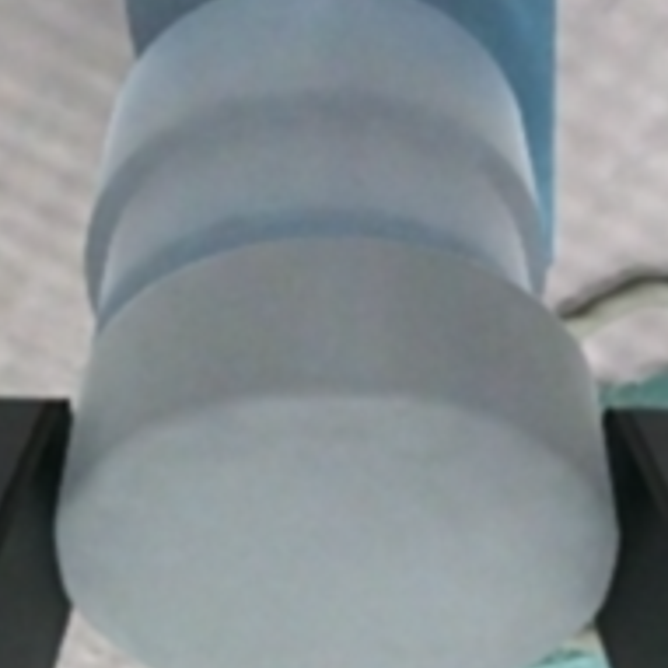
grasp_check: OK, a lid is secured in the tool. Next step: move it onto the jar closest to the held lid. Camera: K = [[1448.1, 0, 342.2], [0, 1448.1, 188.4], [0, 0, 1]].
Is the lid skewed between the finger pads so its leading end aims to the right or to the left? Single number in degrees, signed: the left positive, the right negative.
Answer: -1
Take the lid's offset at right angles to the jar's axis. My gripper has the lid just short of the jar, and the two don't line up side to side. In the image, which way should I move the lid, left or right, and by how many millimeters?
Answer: Left, 2 mm
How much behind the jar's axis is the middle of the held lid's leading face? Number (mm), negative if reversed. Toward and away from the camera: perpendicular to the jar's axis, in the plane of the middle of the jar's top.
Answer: 1
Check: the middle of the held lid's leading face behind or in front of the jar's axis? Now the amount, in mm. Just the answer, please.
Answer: 1 mm behind
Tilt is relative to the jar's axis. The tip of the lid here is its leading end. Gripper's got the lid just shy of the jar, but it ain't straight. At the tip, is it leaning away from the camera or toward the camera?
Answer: Toward
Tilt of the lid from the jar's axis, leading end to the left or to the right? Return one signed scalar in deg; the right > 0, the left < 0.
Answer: 1
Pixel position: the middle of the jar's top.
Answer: [316, 384]
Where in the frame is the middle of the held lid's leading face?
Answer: [337, 413]
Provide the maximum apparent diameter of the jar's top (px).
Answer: 448
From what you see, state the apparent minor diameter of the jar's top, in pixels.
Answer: 329
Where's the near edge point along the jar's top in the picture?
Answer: [314, 199]
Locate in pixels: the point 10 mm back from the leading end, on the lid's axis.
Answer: [336, 498]
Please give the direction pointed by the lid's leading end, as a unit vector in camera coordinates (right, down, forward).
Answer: [0.01, -0.68, 0.73]
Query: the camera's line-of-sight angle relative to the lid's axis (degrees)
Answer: 52
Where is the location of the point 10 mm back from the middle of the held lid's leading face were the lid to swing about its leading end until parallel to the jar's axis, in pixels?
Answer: [339, 489]
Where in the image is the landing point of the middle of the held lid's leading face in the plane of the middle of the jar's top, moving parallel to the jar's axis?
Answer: [337, 390]
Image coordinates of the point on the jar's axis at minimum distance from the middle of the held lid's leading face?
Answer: [316, 407]
